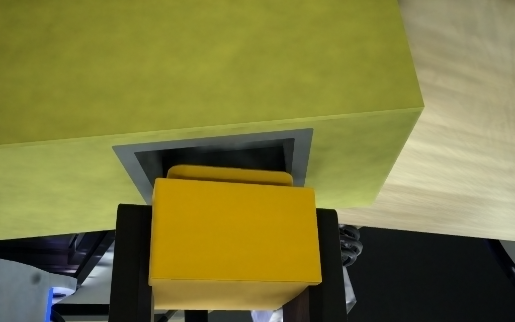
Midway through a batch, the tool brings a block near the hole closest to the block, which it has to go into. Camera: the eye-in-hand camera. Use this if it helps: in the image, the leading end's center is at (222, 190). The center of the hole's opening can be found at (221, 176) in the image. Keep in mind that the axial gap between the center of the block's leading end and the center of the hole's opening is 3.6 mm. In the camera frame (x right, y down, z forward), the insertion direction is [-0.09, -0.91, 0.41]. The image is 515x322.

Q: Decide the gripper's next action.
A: Swing the block's tail end 3.4 degrees right, pivoting on its leading end. Turn it 15.2 degrees counterclockwise, as seen from its tail end. Then push it straight in.

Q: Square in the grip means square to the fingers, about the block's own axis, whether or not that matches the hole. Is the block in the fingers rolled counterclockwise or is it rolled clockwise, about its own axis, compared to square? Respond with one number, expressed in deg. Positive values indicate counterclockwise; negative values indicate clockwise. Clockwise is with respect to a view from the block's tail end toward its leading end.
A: -4.0

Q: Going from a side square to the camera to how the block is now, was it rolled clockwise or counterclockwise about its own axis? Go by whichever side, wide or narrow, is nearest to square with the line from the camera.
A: clockwise

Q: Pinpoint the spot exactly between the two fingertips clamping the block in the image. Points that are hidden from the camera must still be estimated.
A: (223, 218)

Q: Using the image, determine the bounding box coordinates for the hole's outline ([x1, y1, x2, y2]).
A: [133, 137, 294, 206]

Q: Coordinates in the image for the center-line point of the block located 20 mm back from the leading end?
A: (223, 278)

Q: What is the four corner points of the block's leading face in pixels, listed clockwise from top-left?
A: (169, 162), (296, 171), (264, 212), (159, 207)

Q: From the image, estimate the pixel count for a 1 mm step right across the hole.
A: 4.4

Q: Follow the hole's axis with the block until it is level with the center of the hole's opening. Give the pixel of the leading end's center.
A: (221, 176)
